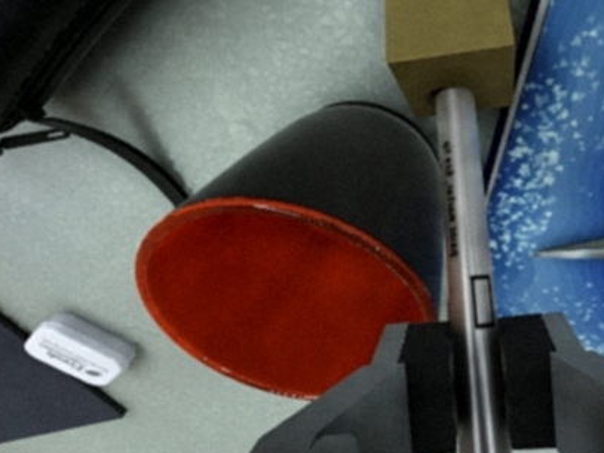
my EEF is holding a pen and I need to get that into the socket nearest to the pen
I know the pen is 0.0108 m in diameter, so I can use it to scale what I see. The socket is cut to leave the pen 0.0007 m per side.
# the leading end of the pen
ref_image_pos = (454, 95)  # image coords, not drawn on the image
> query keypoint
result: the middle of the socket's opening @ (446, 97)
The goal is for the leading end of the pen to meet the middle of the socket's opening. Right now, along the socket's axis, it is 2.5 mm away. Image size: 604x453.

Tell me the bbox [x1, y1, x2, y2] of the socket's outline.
[426, 87, 466, 107]
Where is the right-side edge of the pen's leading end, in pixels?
(473, 93)
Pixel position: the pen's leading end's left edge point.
(435, 96)
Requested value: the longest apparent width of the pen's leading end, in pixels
38
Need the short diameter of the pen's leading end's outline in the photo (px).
19
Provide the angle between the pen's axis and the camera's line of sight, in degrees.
60.1
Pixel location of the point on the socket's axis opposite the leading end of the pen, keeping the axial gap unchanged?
(446, 105)
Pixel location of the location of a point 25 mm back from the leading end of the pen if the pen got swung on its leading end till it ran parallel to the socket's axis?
(461, 179)
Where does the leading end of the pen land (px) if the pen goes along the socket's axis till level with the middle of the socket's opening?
(453, 87)
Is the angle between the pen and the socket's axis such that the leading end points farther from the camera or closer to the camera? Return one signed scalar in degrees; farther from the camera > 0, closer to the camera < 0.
-0.1
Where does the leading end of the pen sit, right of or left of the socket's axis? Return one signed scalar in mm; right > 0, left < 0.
+2
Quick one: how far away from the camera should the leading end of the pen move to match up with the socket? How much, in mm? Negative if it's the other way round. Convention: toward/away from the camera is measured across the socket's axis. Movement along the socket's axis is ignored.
+6
